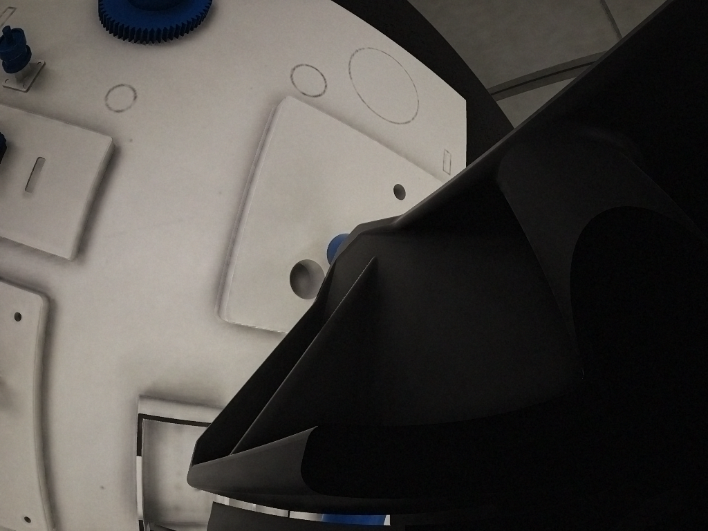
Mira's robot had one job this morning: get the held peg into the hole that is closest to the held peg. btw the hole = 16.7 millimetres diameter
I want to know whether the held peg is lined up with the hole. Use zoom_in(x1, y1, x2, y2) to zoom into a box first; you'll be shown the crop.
zoom_in(250, 190, 380, 320)
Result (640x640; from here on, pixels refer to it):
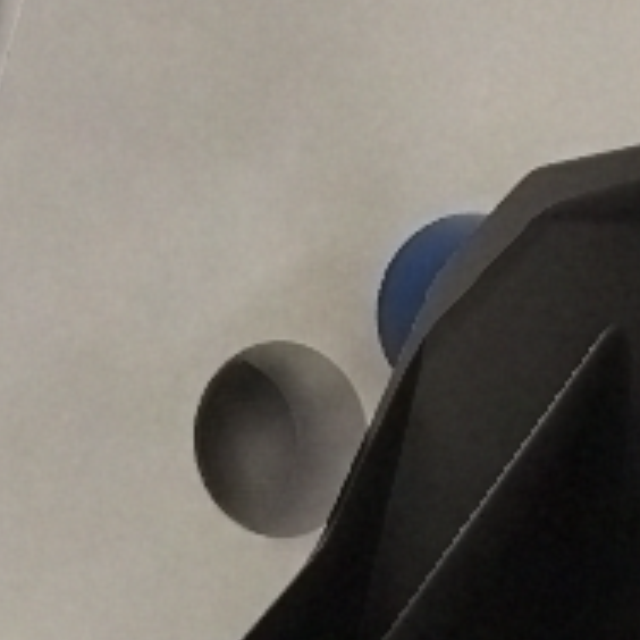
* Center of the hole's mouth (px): x=284, y=438
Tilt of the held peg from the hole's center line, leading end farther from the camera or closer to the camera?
Farther
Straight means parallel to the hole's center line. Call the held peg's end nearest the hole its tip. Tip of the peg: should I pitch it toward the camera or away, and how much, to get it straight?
Toward, 16°
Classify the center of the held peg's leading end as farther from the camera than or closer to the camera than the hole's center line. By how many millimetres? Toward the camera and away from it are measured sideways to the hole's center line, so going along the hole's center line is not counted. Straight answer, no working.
10 mm farther
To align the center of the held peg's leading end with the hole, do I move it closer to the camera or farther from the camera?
Closer
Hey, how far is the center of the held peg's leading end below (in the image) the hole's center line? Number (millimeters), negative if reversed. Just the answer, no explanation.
-8
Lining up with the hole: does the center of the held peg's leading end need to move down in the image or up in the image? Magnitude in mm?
8 mm down
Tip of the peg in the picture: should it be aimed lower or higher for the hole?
lower
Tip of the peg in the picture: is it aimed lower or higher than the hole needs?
higher
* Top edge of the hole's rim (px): x=271, y=341
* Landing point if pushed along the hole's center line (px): x=365, y=331
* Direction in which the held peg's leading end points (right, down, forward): [-0.34, -0.11, 0.93]
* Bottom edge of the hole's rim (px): x=298, y=536
